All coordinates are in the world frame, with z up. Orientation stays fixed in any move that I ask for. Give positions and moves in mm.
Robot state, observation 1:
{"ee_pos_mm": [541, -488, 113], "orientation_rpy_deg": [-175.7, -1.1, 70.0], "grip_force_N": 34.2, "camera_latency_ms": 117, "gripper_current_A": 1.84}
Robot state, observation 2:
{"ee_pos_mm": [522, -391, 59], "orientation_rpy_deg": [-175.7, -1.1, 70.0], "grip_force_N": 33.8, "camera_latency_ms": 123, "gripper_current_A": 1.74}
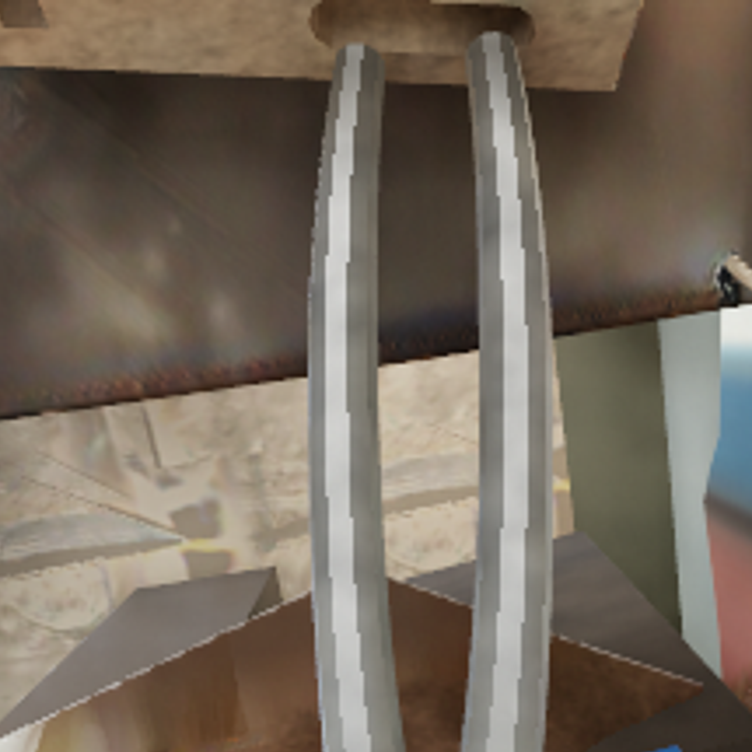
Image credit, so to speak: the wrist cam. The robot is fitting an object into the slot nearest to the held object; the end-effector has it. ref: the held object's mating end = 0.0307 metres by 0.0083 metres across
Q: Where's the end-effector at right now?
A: [522, -391, 59]
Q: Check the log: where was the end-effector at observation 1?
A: [541, -488, 113]
